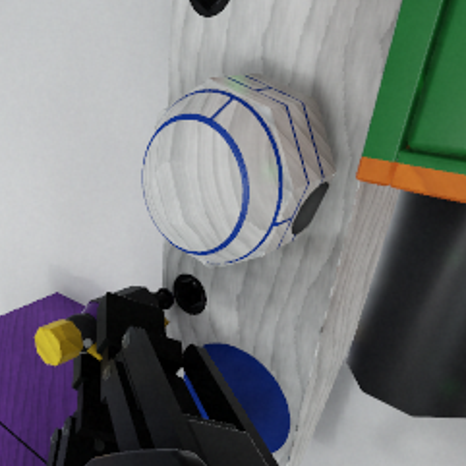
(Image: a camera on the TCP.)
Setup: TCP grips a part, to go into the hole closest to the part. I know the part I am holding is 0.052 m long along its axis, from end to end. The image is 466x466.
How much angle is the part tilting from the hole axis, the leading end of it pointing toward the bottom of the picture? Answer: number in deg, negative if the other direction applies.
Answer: 3
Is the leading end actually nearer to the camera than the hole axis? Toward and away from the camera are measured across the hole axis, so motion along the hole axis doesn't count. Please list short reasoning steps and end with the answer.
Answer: Leading end at (168, 297), hole at (189, 294)
Gap along the axis ≈ 1.3 mm
Pushed straight in, it lands at (171, 295)
Its miss has a component of 16.6 px further from the camera
Scale that way ≈ 2.13 px/mm
Offset = 16.6 / 2.13 = 7.8 mm
Final answer: No
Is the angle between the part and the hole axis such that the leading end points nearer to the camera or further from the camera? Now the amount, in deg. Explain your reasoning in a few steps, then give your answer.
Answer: Leading end at (168, 297)
50 mm back along its center line: (51, 345)
If it were straight, that would be at (46, 360)
The difference has a component of 10.4 px nearer to the camera
At about 1.72 px/mm, that's 10.4 / 1.72 = 6.0 mm
Its back end leans asin(6.0 / 50) = 7° that way, so its leading end points further from the camera
Final answer: 7 deg further
